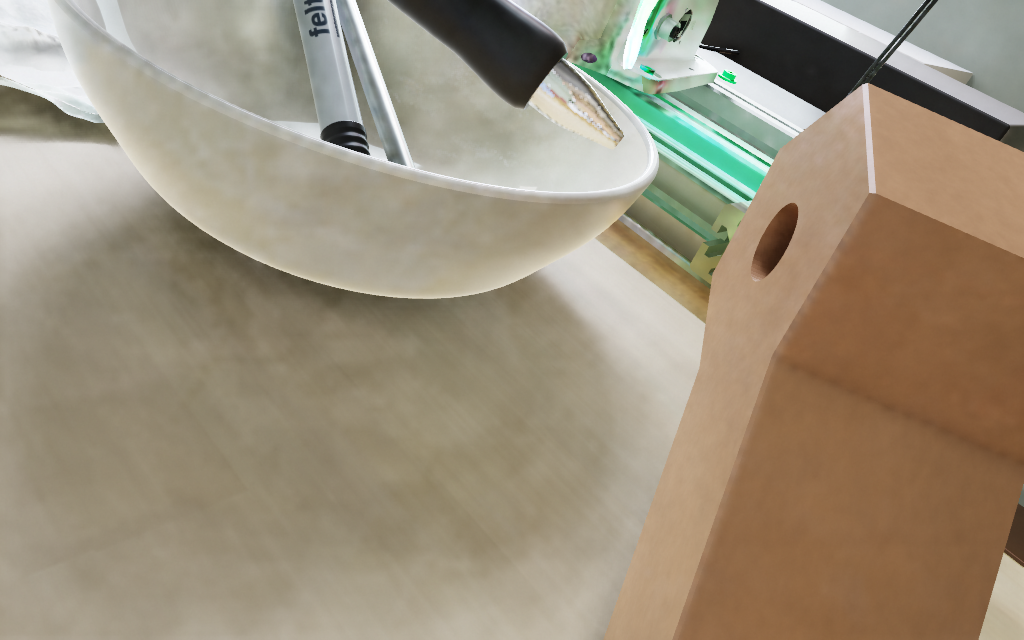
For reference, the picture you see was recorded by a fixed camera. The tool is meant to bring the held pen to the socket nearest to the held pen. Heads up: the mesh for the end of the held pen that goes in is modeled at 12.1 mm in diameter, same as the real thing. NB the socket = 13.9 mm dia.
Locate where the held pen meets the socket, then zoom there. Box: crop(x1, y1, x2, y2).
crop(250, 0, 880, 630)
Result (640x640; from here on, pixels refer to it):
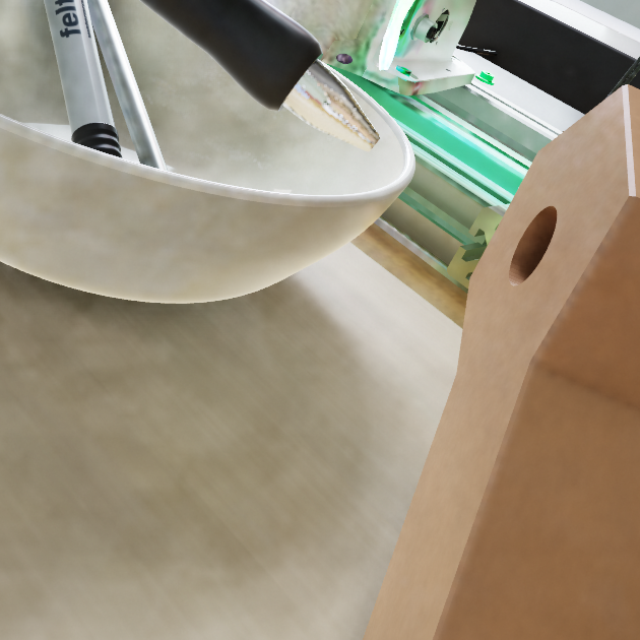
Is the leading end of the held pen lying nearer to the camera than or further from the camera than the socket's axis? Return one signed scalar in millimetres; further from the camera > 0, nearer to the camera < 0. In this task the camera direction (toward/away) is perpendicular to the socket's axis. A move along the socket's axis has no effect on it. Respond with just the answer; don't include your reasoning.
-9
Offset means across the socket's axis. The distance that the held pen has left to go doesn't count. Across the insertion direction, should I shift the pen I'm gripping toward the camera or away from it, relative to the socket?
I should shift it away from the camera.
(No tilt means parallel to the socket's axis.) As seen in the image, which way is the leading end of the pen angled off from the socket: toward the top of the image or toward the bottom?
bottom
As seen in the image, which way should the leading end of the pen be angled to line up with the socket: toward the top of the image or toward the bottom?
top
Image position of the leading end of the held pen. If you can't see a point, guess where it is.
[374, 145]
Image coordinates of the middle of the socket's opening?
[531, 246]
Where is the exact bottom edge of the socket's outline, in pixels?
[511, 284]
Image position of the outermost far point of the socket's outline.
[520, 240]
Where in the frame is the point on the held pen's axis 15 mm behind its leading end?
[295, 78]
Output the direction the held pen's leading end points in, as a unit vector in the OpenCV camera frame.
[0.78, 0.63, 0.08]
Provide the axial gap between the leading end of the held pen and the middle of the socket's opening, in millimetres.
31
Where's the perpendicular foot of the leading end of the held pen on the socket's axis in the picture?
[358, 171]
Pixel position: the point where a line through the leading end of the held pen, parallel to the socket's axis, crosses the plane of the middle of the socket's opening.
[563, 227]
